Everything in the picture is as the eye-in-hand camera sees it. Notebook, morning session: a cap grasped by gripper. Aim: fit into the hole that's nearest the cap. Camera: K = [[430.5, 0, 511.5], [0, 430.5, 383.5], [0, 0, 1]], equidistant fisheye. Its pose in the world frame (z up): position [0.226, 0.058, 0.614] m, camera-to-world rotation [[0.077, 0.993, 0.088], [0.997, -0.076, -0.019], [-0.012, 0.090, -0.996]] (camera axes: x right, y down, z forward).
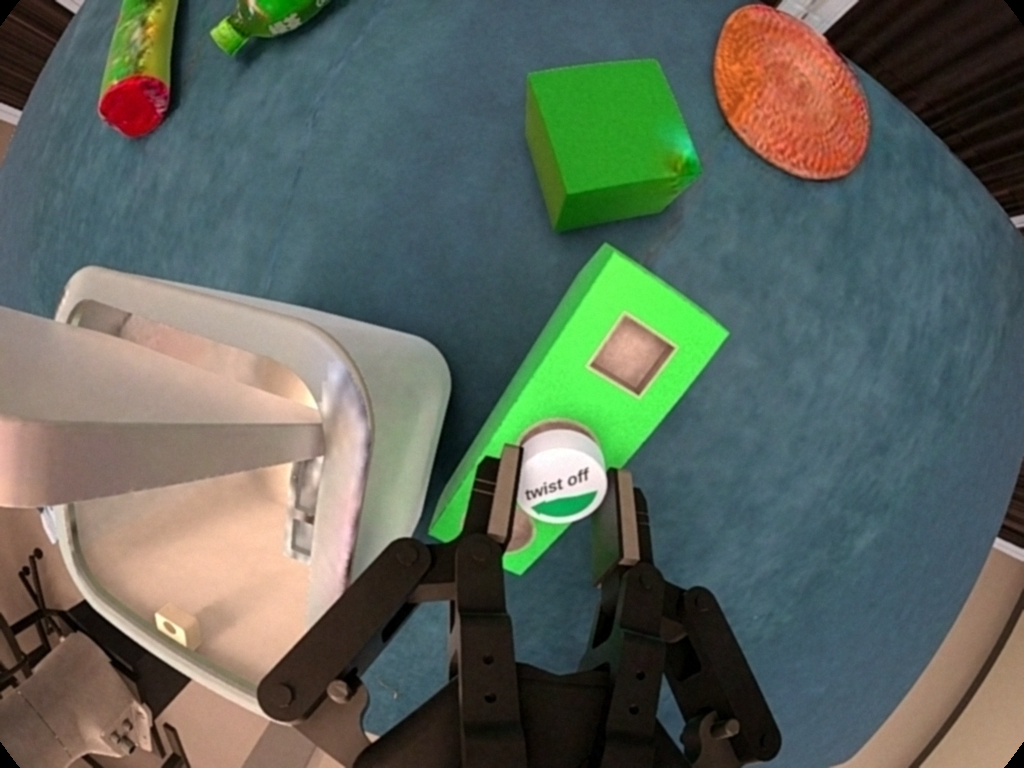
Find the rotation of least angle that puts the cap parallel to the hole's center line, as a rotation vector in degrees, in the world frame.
[2, 2, -1]
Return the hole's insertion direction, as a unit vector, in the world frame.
[-0.34, 0.11, -0.93]
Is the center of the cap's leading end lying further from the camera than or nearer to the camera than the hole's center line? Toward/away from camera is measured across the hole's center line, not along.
Nearer
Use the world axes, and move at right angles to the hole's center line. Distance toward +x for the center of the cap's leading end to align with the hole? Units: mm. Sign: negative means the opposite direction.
12.3
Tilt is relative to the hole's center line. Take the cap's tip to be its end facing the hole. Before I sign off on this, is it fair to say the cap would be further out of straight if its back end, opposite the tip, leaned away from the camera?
No
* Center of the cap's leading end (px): [559, 468]
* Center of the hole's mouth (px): [557, 455]
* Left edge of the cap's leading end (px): [513, 469]
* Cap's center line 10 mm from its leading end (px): [560, 485]
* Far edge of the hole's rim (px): [557, 486]
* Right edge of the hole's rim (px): [597, 455]
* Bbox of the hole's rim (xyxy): [517, 421, 597, 486]
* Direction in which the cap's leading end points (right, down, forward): [0.05, -0.40, 0.92]
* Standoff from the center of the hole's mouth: 26.8 mm
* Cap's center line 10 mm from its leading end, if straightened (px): [559, 486]
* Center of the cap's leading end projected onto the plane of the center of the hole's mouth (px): [558, 429]
